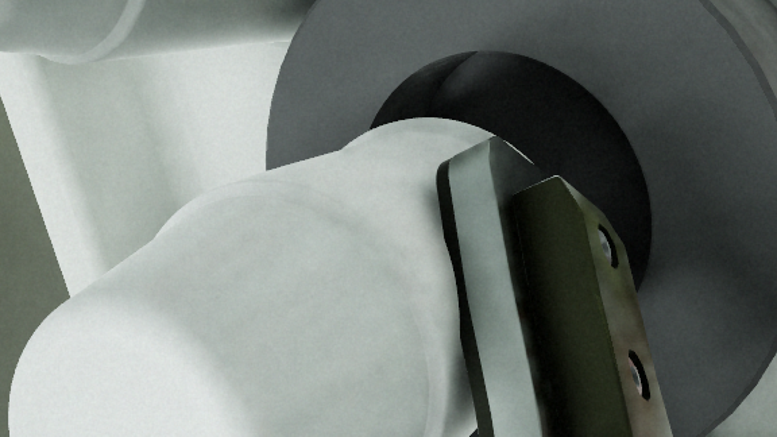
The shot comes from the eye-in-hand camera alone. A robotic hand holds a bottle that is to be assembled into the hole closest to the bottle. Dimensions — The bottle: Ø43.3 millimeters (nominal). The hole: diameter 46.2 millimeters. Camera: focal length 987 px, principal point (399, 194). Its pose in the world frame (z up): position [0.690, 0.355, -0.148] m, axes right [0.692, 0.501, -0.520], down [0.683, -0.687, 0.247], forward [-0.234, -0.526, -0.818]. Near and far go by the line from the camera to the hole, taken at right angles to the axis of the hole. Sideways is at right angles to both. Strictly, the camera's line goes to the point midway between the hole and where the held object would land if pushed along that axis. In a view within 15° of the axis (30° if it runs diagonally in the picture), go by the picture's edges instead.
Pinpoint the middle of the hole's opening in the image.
(493, 212)

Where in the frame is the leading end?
(435, 266)

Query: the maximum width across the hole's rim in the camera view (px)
324 px

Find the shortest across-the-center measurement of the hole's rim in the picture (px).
279 px

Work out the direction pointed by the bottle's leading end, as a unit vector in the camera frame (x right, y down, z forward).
[0.41, -0.16, 0.90]

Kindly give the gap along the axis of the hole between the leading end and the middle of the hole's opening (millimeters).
5.0 mm

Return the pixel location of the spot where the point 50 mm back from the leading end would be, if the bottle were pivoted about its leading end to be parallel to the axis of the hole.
(198, 414)

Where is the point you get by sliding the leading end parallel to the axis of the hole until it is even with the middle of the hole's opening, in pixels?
(451, 256)

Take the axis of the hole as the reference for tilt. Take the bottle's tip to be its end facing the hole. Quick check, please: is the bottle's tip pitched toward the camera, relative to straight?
No

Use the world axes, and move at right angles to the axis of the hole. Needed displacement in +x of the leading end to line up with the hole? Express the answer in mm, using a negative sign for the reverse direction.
0.6

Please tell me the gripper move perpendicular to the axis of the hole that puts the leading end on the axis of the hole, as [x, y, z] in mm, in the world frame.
[0.6, 10.3, 0.0]

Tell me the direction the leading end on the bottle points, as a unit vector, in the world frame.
[-0.04, -0.15, -0.99]

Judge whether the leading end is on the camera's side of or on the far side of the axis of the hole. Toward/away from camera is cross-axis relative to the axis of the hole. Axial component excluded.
Far side

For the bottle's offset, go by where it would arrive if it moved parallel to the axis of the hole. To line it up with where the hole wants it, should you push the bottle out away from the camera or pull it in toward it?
Pull in

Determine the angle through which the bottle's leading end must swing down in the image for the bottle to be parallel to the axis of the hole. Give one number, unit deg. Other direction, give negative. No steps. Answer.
0

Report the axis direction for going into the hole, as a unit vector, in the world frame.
[0.00, 0.00, -1.00]

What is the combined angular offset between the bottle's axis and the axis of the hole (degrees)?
9°
